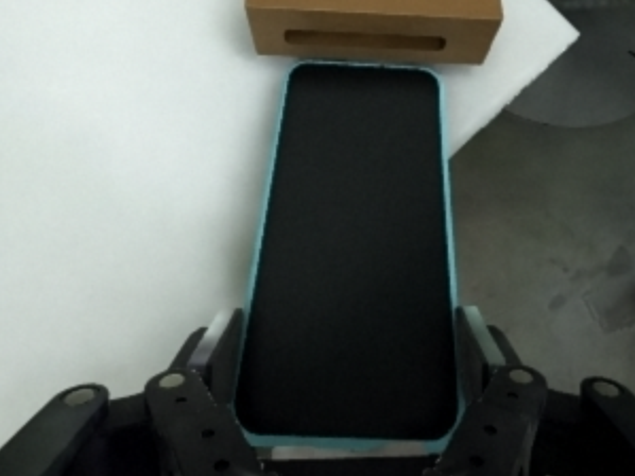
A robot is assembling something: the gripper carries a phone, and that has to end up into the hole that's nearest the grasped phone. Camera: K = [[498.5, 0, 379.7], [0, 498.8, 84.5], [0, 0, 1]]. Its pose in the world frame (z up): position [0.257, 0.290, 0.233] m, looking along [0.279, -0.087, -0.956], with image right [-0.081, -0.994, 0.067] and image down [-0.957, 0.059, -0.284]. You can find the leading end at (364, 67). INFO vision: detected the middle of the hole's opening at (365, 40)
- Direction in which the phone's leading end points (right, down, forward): [0.02, -0.81, 0.59]
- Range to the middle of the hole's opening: 22.5 cm
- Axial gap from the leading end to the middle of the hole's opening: 7.4 mm
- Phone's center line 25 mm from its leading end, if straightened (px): (363, 115)
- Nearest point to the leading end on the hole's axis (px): (365, 54)
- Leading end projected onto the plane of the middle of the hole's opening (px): (365, 53)
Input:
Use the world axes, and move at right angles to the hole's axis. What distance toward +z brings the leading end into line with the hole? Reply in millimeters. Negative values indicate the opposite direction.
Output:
+10.4
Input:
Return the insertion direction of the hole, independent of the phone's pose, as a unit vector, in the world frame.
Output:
[0.96, -0.10, -0.25]
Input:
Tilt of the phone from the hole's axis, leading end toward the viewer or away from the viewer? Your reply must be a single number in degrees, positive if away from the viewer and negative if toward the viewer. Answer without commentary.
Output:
+5
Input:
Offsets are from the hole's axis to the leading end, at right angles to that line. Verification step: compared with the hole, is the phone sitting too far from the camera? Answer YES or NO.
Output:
YES
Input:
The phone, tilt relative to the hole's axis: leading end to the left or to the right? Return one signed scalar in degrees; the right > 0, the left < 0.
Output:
+1
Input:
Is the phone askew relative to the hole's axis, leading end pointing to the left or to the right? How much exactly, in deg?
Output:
1 degree right
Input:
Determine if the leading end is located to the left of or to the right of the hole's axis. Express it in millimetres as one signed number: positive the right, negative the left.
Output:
-0.1
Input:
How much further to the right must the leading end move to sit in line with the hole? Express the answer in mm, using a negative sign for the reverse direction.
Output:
+0.1
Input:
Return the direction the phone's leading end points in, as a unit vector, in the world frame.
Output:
[0.94, -0.12, -0.33]
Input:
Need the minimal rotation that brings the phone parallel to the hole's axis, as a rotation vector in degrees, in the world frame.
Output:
[0, -5, 1]
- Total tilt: 5 degrees
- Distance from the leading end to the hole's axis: 10.7 mm
